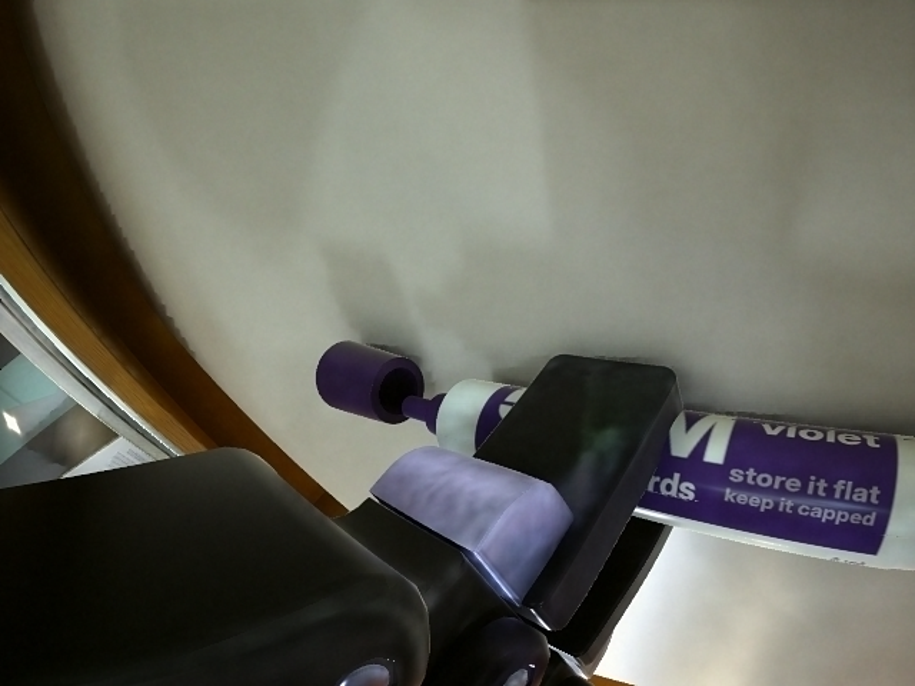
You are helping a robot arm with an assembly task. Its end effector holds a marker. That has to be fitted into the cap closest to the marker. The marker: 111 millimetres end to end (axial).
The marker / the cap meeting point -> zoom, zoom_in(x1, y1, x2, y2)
zoom_in(360, 340, 510, 490)
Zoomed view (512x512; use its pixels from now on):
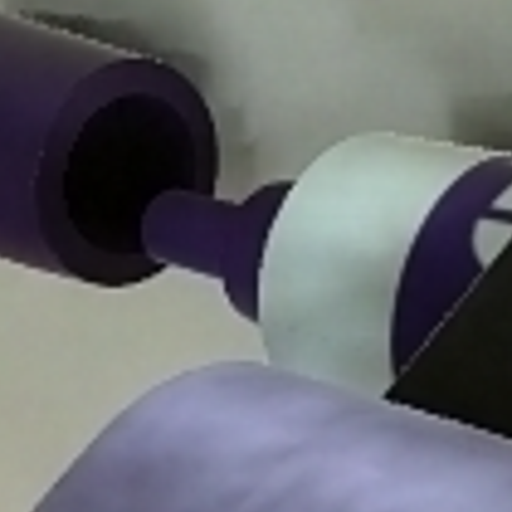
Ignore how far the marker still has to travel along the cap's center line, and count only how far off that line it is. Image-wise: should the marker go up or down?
Up
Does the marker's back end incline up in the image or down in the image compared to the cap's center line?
up
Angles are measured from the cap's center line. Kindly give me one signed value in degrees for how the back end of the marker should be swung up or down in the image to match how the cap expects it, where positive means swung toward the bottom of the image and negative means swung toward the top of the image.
+2°
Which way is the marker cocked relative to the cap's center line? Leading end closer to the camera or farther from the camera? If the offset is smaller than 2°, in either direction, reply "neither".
neither
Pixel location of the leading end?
[151, 221]
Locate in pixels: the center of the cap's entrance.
[132, 175]
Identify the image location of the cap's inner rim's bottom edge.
[108, 254]
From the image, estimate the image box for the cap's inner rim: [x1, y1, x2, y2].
[65, 93, 195, 255]
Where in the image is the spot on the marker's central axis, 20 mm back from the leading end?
[371, 277]
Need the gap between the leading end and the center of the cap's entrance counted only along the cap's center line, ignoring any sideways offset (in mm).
2.5 mm
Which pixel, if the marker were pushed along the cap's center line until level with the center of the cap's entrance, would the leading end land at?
[128, 213]
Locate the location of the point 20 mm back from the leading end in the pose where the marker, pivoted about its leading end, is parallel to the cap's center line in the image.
[367, 290]
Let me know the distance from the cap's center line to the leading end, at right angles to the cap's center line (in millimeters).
2.7 mm
